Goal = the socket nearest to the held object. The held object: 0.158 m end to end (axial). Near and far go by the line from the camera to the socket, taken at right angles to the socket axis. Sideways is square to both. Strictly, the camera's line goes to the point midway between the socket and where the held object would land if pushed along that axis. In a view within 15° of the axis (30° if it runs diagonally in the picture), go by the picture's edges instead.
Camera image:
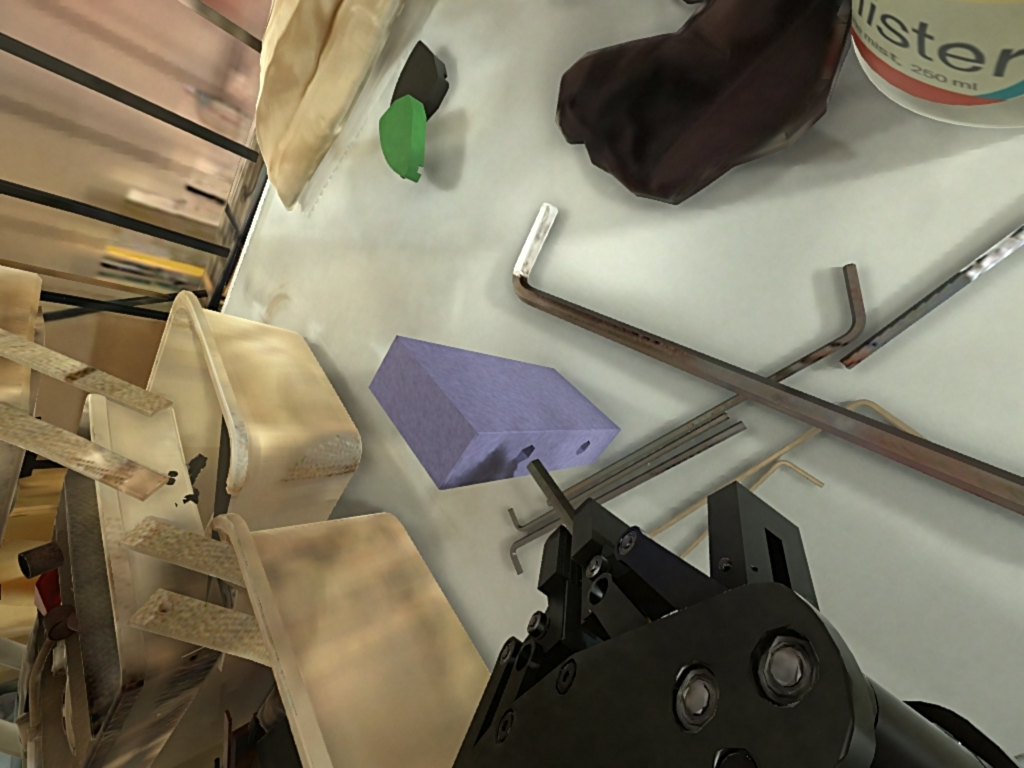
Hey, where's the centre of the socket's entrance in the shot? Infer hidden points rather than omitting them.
[525, 453]

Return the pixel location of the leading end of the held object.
[532, 463]

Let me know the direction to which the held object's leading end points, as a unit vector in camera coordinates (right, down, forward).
[-0.50, -0.65, 0.57]

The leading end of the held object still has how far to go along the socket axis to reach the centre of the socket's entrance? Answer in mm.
6 mm

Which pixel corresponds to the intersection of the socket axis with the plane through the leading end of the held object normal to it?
[537, 468]

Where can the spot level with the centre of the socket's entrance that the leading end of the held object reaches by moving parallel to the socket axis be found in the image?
[519, 448]

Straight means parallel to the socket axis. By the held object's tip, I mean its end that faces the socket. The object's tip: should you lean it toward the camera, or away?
toward

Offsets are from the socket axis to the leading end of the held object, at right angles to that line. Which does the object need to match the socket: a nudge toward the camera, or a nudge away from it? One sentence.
It needs a nudge away from the camera.

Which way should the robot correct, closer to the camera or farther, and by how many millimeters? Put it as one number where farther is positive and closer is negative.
+6 mm

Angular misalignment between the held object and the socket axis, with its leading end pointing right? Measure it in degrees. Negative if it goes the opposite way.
6.3

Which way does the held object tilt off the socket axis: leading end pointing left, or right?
right
